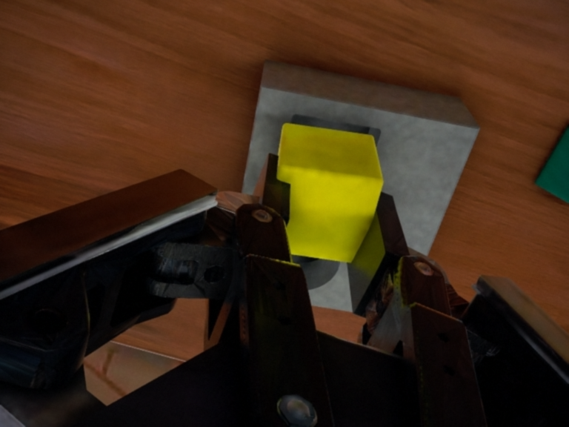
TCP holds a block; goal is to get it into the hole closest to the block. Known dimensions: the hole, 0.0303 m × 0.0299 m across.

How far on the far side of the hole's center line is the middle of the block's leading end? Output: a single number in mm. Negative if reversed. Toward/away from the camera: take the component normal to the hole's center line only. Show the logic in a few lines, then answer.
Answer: Leading end at (320, 168), hole at (327, 161)
Gap along the axis ≈ 8.9 mm
Pushed straight in, it lands at (319, 155)
Its miss has a component of 6.3 px nearer to the camera
Scale that way ≈ 2.65 px/mm
Offset = 6.3 / 2.65 = 2.4 mm
Answer: -2.4
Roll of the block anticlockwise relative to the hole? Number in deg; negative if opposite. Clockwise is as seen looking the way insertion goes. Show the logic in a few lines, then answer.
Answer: Across its leading end, its midline runs from (276, 161) to (363, 174)
Matched to the hole, that would run from (277, 159) to (363, 176)
So it's rolled about 2° anticlockwise
Answer: 2
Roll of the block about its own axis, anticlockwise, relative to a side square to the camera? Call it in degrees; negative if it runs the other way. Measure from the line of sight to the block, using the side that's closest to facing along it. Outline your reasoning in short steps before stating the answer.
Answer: Across its leading end, its midline runs from (276, 161) to (363, 174)
Square to the camera, that would run from (276, 169) to (365, 166)
So it's rolled about 12° clockwise
Answer: -12
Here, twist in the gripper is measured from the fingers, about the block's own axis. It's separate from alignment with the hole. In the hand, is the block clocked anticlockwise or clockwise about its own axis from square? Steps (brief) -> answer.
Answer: Across its leading end, its midline runs from (276, 161) to (363, 174)
Square in the fingers, that would run from (278, 153) to (361, 182)
So it's rolled about 11° anticlockwise
Answer: Anticlockwise
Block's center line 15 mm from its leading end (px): (321, 191)
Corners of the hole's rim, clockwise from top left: (292, 112), (381, 129), (357, 206), (275, 191)
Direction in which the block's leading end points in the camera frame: [0.04, -0.53, 0.84]
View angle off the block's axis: 28°
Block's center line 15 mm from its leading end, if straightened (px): (322, 191)
